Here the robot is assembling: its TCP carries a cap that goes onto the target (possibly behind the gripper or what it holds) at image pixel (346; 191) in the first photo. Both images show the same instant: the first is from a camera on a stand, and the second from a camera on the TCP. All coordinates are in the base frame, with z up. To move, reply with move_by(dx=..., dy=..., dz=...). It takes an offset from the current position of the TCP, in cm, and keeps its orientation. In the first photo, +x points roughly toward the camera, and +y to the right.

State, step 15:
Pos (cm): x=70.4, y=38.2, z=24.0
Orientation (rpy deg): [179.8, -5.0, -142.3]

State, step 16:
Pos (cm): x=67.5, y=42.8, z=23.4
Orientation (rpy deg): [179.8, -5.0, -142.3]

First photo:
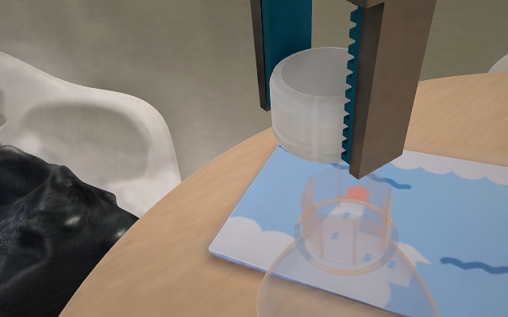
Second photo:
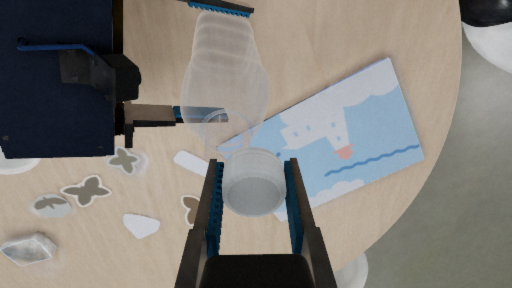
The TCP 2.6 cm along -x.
move_by(dx=-2.6, dy=0.0, dz=0.0)

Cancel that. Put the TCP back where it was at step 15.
move_by(dx=2.9, dy=-4.6, dz=0.6)

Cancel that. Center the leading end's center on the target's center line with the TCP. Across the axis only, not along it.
move_by(dx=1.4, dy=0.5, dz=0.0)
